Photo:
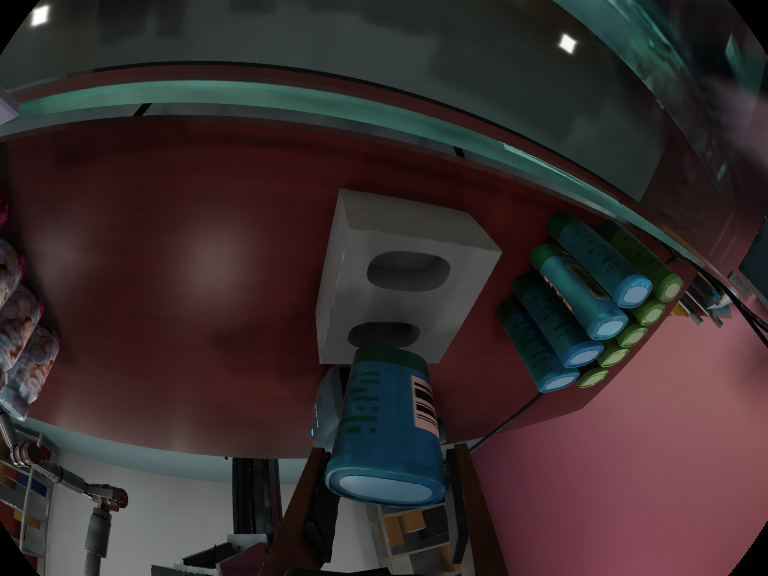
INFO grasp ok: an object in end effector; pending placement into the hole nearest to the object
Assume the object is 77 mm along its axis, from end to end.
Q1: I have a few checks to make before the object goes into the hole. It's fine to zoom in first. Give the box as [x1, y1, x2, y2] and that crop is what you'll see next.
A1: [280, 290, 530, 540]
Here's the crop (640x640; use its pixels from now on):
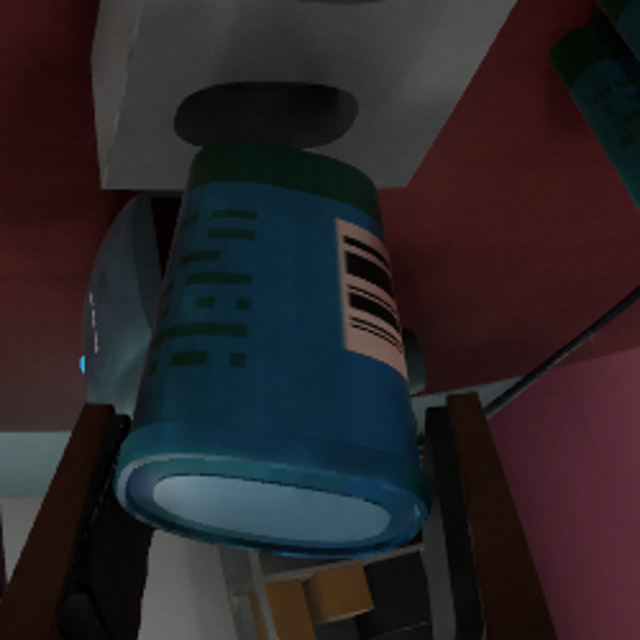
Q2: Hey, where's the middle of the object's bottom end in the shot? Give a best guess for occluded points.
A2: (283, 192)
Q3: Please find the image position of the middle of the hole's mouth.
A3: (268, 118)
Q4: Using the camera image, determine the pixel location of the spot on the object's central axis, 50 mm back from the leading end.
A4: (277, 367)
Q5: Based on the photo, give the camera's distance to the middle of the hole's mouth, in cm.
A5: 16.6 cm
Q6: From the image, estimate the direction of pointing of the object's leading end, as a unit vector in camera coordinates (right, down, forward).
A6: [0.03, -0.31, 0.95]
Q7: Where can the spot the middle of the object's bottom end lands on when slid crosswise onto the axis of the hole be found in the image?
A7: (284, 174)
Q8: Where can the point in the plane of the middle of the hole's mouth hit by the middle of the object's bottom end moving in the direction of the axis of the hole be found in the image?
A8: (267, 136)
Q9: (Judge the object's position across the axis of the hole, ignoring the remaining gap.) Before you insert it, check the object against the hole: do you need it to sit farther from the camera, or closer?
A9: Closer
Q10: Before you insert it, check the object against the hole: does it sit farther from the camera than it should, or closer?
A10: Farther
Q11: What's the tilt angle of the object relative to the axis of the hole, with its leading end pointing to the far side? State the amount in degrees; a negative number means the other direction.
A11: 25
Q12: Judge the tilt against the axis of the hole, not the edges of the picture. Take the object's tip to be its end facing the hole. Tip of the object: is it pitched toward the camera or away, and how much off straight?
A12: Away, 25°
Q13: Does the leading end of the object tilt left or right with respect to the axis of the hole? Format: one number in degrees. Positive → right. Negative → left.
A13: 9
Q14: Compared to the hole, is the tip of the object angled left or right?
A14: Right.
